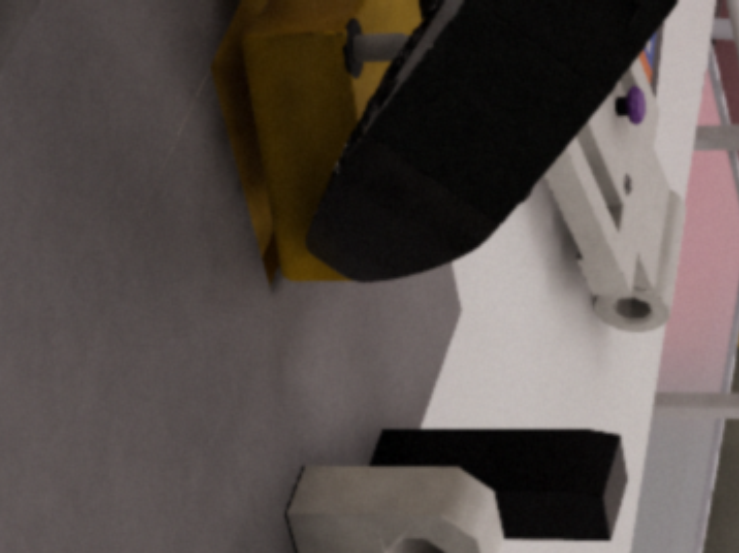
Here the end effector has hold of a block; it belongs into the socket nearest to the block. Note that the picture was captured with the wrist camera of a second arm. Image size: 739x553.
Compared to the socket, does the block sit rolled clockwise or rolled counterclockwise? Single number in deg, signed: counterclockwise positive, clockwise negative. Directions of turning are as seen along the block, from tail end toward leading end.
-10.6
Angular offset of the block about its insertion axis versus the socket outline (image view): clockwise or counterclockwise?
clockwise
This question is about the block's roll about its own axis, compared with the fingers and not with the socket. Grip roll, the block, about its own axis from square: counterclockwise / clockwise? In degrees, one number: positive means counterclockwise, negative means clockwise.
-9.0
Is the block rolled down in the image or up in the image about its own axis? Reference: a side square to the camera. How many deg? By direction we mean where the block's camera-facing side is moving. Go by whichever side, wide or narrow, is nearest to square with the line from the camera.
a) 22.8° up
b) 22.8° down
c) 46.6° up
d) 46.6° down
b
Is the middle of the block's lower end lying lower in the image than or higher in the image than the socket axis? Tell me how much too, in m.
0.000 m
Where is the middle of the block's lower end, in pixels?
(296, 108)
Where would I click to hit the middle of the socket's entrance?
(277, 107)
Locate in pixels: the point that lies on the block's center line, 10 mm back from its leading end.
(349, 107)
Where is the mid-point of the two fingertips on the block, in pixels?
(353, 192)
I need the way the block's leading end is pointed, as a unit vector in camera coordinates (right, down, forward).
[-0.95, -0.06, 0.29]
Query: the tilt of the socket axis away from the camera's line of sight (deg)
70.4°
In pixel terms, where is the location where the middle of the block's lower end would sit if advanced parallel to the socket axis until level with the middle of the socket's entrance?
(278, 109)
